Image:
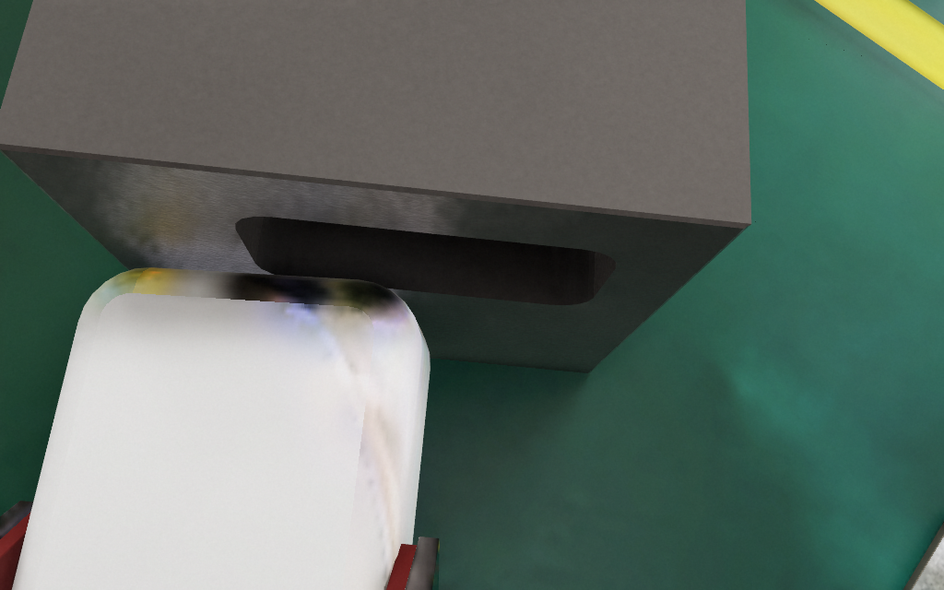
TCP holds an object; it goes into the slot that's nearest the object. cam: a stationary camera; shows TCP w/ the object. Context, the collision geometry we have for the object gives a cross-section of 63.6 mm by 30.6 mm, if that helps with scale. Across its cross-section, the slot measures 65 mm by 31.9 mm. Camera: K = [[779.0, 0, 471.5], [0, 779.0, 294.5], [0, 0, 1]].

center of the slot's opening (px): (426,265)
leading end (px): (272,289)
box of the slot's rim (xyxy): [225, 212, 626, 308]
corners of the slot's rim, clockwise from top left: (225,212), (626,253), (585,308), (262,275)
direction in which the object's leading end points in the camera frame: [0.08, -0.95, 0.30]
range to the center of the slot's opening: 14.1 cm
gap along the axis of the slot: 3 mm
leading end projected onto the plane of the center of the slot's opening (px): (274,277)
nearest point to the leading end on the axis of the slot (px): (425,279)
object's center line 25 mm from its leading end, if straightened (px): (251,415)

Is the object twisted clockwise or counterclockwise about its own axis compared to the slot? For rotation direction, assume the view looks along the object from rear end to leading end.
counterclockwise

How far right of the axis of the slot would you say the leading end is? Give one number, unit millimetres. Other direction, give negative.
-28

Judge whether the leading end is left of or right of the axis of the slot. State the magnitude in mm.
28 mm left

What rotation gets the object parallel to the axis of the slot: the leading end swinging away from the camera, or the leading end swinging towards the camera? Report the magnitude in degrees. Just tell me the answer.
0°

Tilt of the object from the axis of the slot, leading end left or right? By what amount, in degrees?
0°

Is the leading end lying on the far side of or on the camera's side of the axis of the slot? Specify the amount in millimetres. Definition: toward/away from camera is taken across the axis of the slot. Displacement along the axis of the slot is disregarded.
20 mm to the far side

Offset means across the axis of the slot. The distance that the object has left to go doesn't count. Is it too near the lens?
No

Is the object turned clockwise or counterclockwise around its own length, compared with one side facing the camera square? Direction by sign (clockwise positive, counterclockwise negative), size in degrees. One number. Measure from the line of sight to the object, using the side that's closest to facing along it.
-20
